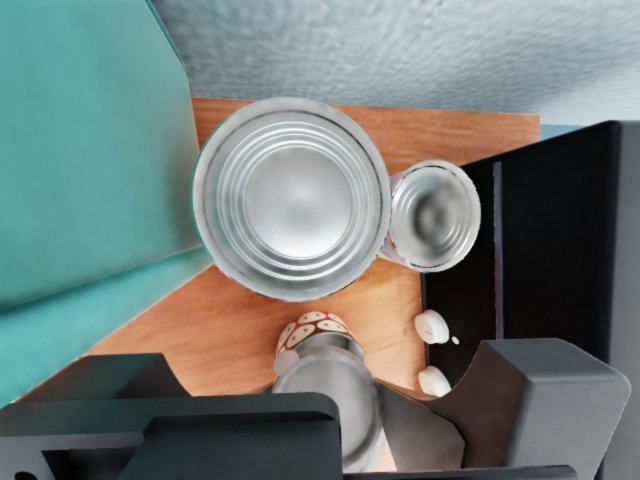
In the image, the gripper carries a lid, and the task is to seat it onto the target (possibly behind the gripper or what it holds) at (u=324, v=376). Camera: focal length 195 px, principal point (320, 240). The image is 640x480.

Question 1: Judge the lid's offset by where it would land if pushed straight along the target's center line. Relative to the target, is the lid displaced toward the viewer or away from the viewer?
Away from the viewer

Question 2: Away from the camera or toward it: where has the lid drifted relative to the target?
Away from it

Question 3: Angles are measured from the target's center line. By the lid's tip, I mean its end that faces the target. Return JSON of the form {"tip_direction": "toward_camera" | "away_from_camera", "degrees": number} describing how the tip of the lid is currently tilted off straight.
{"tip_direction": "away_from_camera", "degrees": 14}

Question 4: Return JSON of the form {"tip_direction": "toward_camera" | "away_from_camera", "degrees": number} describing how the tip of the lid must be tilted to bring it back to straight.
{"tip_direction": "toward_camera", "degrees": 14}

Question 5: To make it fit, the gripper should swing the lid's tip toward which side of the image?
Left

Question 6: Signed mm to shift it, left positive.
-5 mm

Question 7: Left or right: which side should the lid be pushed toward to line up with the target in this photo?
right

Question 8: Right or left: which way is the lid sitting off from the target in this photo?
left
